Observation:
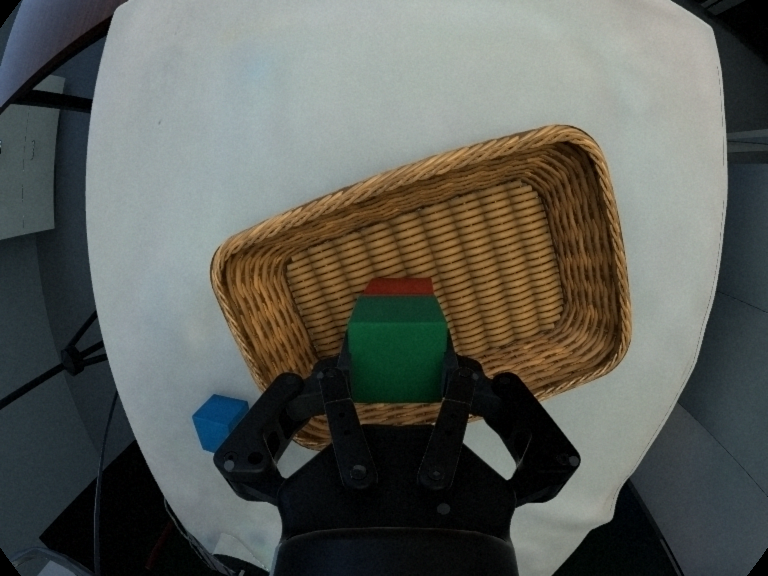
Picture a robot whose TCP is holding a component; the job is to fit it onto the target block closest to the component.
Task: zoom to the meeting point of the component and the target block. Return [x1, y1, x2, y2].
[310, 240, 460, 390]
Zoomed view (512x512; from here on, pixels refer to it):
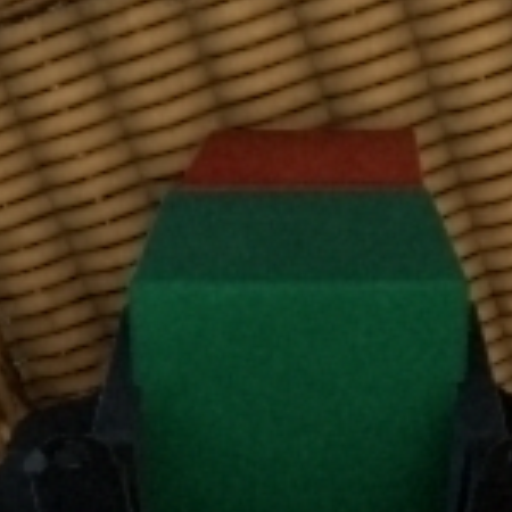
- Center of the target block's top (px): [302, 302]
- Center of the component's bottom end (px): [297, 307]
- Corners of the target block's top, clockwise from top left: [173, 185], [427, 183], [422, 411], [187, 410]
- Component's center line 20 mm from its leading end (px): [298, 350]
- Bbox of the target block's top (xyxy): [173, 183, 427, 411]
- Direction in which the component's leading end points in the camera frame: [0.04, -0.26, 0.97]
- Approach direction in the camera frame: [0.10, -0.26, 0.96]
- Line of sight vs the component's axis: 22°
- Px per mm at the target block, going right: 5.0
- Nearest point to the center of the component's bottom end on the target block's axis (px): [299, 319]
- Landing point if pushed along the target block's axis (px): [300, 291]
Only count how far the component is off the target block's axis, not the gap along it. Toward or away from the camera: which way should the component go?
Away from the camera
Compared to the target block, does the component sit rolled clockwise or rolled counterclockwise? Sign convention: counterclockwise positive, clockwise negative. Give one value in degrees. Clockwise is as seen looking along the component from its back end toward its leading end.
-1
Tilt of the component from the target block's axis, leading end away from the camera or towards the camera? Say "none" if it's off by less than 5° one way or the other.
none
